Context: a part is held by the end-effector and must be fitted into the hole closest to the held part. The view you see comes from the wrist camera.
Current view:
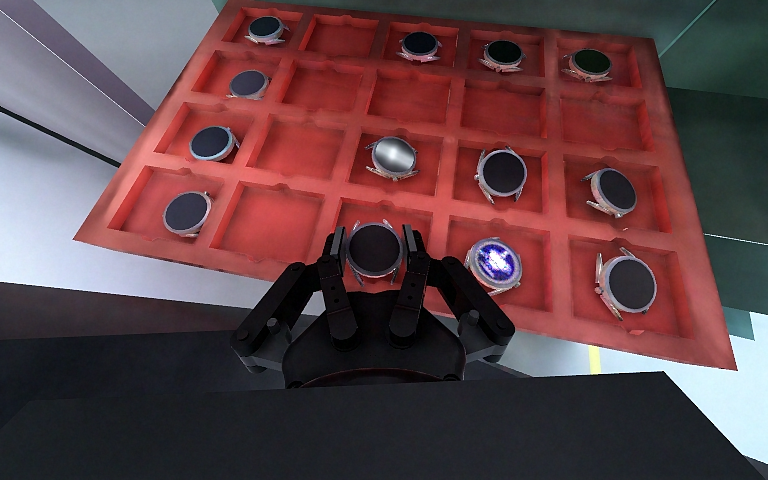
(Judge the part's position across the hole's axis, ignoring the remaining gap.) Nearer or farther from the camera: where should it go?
farther

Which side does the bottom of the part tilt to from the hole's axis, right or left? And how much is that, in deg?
left, 7.4°

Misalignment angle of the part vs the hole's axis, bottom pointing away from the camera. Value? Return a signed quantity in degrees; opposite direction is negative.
-3.0

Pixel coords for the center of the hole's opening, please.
(378, 239)

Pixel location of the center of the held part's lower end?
(374, 252)

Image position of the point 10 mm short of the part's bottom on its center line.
(374, 247)

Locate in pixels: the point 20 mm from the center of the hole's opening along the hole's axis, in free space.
(377, 231)

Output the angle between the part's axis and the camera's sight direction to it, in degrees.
20.6°

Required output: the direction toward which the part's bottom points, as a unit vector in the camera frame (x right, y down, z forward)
[-0.10, 0.39, 0.91]

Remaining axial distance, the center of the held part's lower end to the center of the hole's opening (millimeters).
Unclear from this far: probably 2 to 25 mm. A closer look would help.

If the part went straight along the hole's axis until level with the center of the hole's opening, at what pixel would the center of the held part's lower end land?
(375, 256)

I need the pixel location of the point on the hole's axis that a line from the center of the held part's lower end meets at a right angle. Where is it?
(377, 233)
